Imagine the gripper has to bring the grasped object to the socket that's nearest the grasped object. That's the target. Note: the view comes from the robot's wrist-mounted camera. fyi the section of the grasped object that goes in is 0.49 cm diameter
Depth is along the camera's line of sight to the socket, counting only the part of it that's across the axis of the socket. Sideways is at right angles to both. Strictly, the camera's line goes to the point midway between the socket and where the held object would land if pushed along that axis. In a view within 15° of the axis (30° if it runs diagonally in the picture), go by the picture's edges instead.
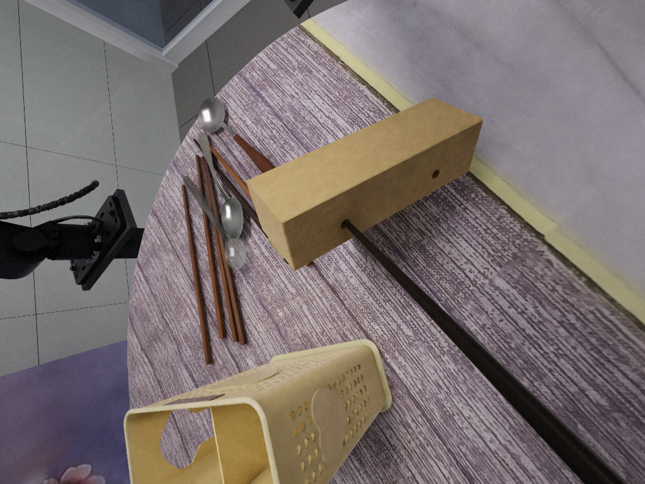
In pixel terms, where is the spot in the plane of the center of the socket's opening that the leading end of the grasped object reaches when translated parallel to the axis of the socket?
[346, 222]

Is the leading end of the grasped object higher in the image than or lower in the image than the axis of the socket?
higher

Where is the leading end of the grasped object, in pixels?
[347, 223]

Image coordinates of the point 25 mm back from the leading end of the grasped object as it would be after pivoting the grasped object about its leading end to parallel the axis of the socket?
[375, 250]

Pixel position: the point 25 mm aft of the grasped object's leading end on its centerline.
[369, 245]

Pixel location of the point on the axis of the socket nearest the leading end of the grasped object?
[346, 225]

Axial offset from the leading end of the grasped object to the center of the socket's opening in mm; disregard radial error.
1.3 mm

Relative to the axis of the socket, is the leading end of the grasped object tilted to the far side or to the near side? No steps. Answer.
far side

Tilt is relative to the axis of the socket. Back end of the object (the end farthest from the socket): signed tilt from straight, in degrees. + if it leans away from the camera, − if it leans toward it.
-14°
